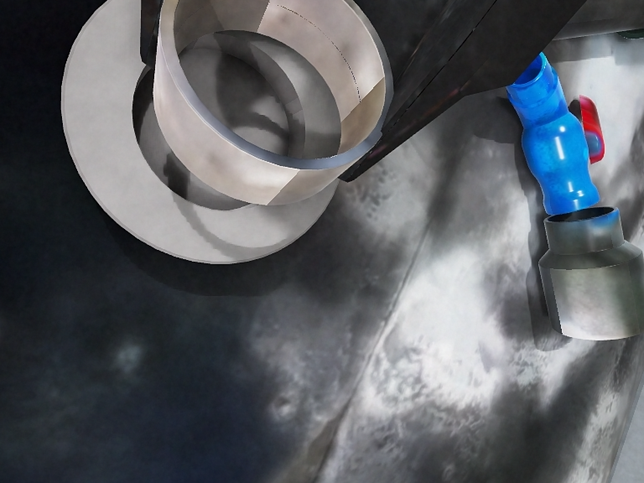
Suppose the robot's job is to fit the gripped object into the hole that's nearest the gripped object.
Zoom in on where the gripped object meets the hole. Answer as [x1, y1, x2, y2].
[60, 0, 460, 400]
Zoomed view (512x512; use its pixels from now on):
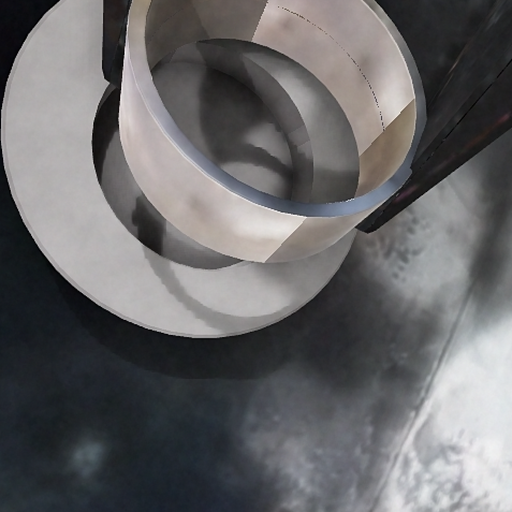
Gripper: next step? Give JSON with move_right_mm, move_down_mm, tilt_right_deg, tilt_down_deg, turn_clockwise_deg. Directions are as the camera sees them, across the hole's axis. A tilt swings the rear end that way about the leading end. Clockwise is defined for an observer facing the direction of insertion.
{"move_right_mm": -1.5, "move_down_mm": -1.0, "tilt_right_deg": 2, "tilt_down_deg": 17, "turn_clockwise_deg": 0}
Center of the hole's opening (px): (213, 158)
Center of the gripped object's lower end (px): (256, 141)
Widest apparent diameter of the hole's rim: 237 px
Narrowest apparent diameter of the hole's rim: 210 px
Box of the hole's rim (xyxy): [92, 42, 313, 269]
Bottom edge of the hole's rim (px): (215, 270)
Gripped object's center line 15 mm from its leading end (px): (285, 89)
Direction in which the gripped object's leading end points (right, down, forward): [-0.42, 0.23, 0.88]
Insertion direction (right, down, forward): [-0.47, -0.06, 0.88]
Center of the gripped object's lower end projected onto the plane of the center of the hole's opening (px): (221, 164)
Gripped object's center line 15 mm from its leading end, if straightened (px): (290, 119)
